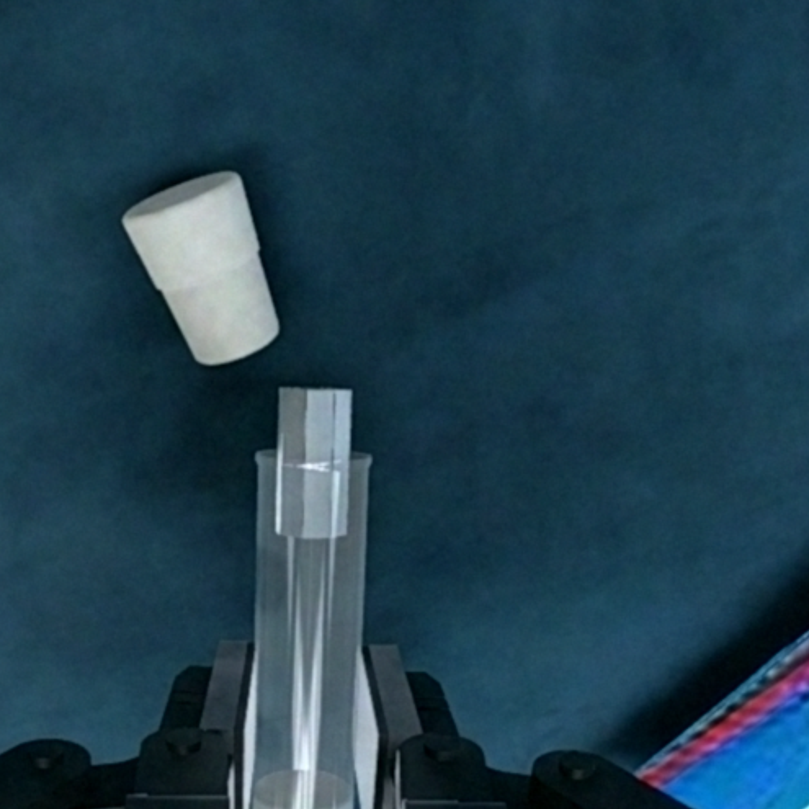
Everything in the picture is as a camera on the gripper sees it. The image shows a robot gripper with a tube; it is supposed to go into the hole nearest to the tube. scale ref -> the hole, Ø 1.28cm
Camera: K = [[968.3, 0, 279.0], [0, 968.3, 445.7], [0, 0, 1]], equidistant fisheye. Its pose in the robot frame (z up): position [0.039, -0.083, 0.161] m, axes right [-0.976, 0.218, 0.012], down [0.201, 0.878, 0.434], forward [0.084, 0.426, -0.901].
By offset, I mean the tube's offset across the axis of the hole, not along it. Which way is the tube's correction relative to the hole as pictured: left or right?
Left
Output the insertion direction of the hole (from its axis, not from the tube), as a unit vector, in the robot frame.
[0.12, -0.99, 0.00]
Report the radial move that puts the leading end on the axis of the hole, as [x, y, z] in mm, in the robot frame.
[9.4, 1.1, 0.0]
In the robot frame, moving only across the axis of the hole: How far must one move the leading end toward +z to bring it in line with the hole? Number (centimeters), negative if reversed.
0.00
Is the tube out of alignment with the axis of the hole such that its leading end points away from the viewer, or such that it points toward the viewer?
away
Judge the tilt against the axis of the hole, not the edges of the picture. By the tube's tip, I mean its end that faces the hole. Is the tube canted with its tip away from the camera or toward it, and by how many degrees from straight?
Tip away from the camera, 19.7°
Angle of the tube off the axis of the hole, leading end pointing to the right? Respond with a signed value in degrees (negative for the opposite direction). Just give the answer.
22.0
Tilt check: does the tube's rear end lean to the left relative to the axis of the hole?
yes
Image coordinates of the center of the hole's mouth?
x=238, y=344
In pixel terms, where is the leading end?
x=315, y=389
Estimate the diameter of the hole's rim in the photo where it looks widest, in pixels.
78 px
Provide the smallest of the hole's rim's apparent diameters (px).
24 px
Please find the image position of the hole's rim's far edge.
x=234, y=333
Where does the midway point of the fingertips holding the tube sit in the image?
x=306, y=708
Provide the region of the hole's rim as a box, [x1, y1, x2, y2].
[201, 326, 274, 363]
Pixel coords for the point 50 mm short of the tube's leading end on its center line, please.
x=306, y=674
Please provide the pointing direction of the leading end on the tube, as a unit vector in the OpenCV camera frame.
[0.02, -1.00, -0.09]
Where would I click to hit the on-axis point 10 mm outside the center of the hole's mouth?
x=258, y=396
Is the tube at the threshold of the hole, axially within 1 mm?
no
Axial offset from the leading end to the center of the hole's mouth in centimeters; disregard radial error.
1.18 cm
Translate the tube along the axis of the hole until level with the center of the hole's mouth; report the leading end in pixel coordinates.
x=292, y=326
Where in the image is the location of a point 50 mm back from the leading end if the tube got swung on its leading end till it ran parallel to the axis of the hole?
x=396, y=616
